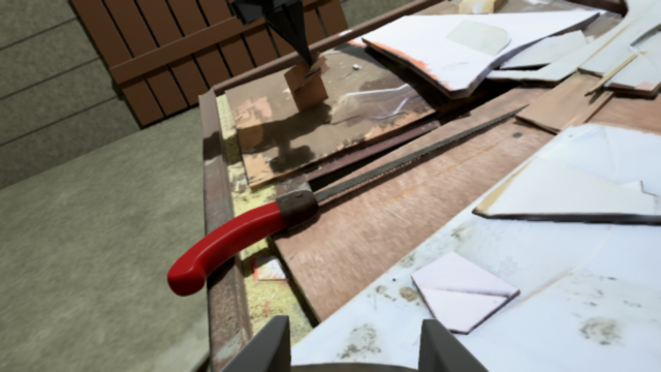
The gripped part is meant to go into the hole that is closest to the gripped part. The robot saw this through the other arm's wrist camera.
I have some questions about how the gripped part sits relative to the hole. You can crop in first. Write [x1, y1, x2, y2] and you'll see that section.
[280, 20, 390, 130]
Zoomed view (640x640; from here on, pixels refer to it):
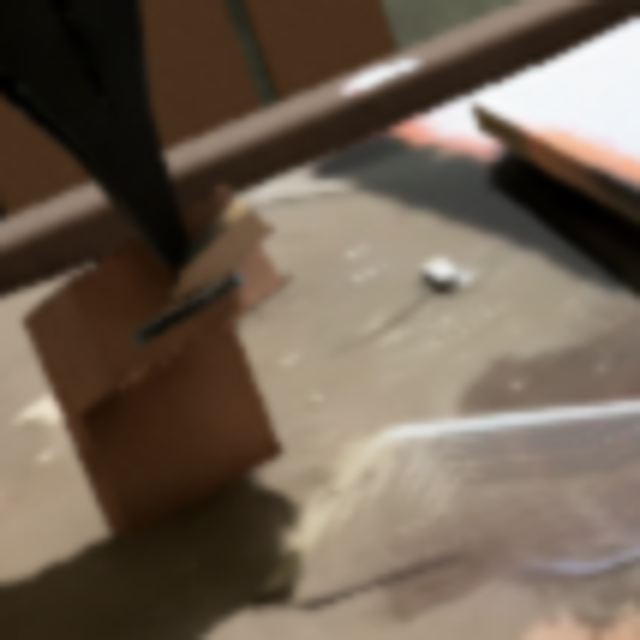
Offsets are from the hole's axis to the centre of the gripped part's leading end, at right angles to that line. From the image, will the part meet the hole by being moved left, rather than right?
Yes
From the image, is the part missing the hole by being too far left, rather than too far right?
No
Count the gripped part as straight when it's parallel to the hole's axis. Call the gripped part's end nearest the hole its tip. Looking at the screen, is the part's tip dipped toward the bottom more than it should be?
Yes
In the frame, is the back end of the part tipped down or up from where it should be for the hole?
up
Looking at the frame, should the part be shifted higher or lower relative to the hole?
Lower
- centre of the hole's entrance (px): (187, 307)
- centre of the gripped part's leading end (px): (207, 280)
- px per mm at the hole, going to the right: 4.5
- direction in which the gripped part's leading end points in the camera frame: [-0.22, 0.18, 0.96]
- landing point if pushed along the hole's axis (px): (204, 282)
